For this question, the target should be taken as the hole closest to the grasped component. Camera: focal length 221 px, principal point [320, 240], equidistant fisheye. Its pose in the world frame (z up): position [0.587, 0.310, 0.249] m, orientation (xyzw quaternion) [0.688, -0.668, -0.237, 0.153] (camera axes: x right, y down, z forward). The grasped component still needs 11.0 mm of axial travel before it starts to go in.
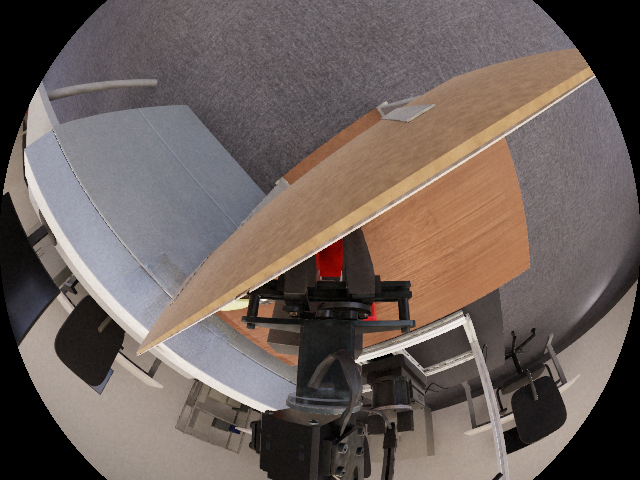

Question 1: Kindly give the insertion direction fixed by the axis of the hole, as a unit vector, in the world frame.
[-0.96, 0.00, -0.29]
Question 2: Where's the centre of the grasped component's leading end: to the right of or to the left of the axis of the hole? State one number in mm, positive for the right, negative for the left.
0
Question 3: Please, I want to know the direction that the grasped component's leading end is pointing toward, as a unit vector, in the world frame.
[-0.97, -0.01, -0.24]
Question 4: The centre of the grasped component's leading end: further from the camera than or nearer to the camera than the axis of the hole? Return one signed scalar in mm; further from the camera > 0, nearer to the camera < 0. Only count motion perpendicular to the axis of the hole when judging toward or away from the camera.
-4
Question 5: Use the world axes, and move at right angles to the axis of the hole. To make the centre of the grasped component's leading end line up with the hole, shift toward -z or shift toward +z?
-z
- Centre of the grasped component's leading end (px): [330, 272]
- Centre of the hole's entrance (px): [330, 275]
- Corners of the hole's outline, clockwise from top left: [320, 270], [340, 271], [340, 280], [319, 279]
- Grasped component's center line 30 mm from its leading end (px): [330, 248]
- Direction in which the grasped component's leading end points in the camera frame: [0.05, 0.70, 0.71]
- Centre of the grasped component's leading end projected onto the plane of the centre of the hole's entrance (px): [330, 279]
